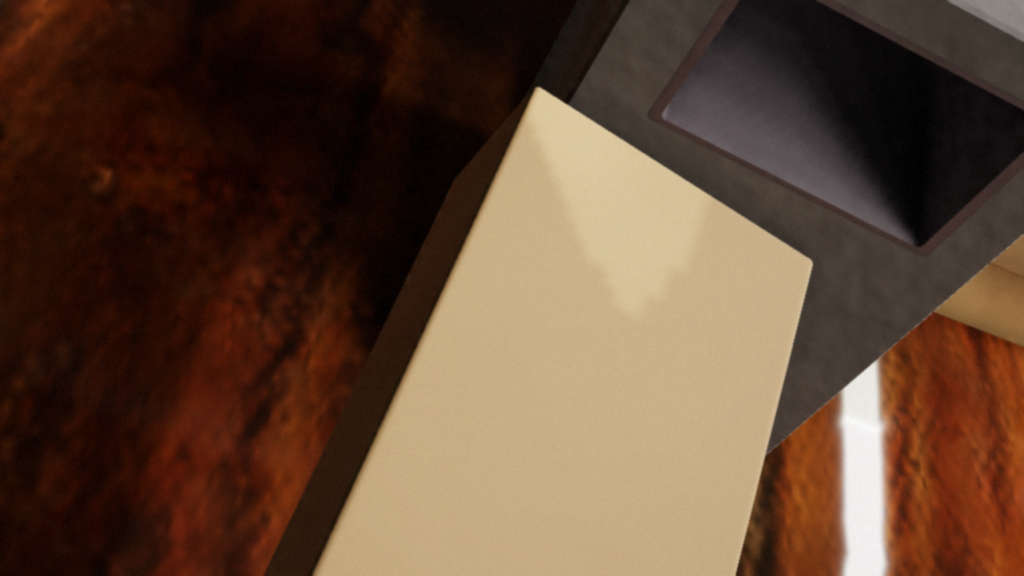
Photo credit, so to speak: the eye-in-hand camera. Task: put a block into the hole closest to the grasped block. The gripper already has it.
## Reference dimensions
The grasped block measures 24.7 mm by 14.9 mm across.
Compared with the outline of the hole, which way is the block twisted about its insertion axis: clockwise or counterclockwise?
It's twisted clockwise.
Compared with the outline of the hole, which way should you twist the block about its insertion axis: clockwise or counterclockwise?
Twist it counterclockwise.
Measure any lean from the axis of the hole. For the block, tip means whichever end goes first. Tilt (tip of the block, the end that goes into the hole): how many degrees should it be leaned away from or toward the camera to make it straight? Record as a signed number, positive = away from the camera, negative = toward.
8°
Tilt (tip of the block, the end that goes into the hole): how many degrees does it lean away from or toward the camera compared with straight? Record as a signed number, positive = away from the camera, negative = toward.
-8°
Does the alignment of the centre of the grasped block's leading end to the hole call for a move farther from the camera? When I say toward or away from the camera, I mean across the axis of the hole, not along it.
yes
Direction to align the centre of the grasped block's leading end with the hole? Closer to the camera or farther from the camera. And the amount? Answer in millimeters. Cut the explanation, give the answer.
farther, 0.8 mm
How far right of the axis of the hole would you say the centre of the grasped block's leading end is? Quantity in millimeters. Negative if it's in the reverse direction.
-15.4
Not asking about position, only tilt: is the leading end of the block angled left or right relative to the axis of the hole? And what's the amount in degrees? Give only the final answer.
right, 4°
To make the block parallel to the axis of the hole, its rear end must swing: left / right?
right
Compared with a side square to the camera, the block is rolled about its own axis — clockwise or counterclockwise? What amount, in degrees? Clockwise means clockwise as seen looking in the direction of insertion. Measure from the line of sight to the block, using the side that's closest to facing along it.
clockwise, 19°
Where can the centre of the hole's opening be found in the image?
x=846, y=120
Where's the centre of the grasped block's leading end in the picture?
x=628, y=217
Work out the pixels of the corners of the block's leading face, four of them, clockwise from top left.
x=536, y=81, x=816, y=259, x=703, y=329, x=453, y=178
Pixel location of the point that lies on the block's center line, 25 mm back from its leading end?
x=522, y=504
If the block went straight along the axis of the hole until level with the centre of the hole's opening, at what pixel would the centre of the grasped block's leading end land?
x=667, y=82
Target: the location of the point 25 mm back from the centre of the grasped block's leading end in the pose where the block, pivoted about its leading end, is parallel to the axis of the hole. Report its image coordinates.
x=550, y=485
